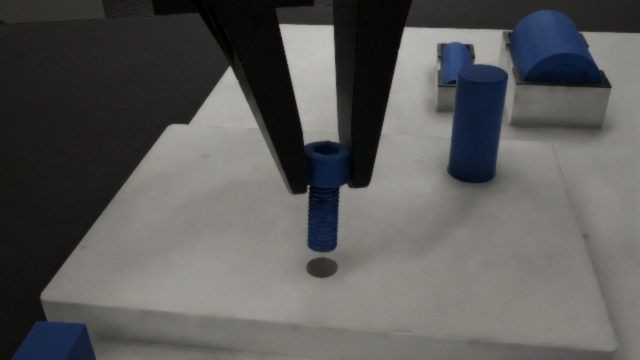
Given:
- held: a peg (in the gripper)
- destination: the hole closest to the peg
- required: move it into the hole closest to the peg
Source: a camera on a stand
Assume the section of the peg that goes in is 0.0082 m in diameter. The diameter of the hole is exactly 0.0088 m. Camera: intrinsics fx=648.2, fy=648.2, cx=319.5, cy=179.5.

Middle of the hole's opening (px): (321, 267)
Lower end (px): (322, 245)
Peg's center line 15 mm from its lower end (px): (324, 197)
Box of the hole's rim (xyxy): [306, 257, 337, 277]
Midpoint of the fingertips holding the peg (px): (330, 190)
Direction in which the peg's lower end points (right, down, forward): [-0.03, 0.90, 0.43]
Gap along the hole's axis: 9.0 mm
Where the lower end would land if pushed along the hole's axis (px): (322, 271)
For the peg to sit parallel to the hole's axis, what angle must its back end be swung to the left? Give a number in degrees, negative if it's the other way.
+3
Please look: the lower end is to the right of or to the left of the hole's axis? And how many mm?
0.2 mm right
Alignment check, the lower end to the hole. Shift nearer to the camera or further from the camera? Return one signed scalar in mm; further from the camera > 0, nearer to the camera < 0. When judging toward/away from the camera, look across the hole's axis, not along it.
+1.8
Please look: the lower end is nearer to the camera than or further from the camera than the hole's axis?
Nearer
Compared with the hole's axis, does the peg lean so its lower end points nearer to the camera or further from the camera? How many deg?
6° nearer
